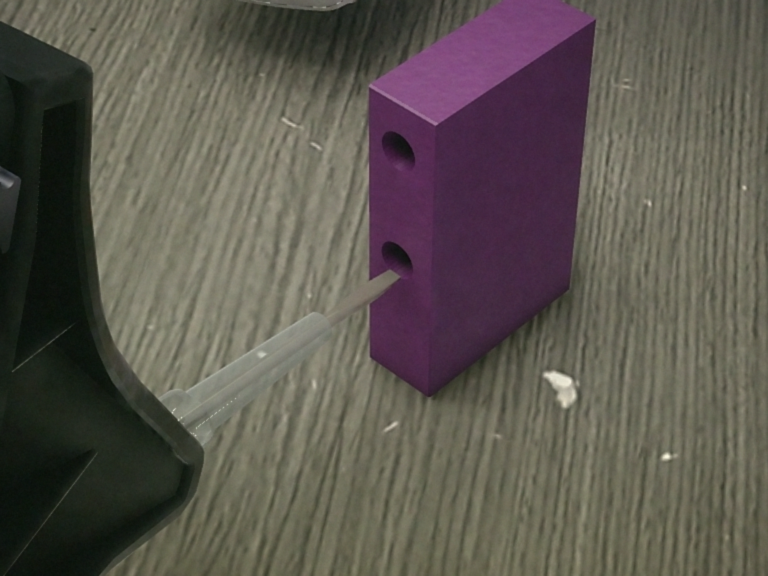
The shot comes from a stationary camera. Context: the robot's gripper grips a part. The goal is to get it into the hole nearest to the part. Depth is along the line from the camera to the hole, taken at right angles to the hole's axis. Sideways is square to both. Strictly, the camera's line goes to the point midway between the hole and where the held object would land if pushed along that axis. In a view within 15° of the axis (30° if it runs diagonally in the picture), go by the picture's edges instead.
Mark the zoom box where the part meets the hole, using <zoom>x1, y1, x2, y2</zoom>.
<zoom>280, 180, 460, 360</zoom>
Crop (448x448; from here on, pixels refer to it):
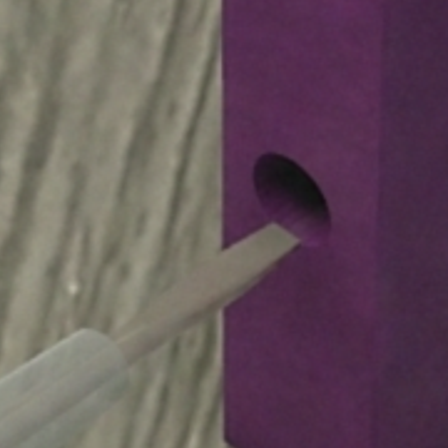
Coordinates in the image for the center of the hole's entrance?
(291, 200)
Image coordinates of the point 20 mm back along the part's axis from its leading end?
(127, 345)
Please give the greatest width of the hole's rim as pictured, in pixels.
108 px
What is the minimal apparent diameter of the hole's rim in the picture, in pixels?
58 px
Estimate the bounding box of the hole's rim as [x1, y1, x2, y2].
[252, 152, 331, 247]
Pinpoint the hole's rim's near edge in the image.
(315, 182)
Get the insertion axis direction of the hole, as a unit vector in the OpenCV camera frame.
[0.69, -0.50, 0.53]
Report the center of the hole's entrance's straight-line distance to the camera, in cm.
36.3 cm
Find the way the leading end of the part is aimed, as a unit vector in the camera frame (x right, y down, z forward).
[0.61, -0.43, 0.67]
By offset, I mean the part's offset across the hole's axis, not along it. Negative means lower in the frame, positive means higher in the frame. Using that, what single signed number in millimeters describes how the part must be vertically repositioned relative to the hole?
+2 mm
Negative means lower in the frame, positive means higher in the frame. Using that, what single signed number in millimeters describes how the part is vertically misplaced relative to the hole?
-2 mm
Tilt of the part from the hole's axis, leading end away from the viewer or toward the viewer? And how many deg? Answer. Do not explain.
away, 10°
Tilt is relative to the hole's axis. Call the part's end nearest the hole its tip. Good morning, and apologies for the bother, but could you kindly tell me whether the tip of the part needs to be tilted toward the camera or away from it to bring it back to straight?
Toward
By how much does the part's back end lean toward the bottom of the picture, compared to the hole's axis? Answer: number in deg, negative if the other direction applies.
0
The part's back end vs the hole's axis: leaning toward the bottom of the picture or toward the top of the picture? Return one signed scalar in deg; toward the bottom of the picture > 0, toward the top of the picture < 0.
0
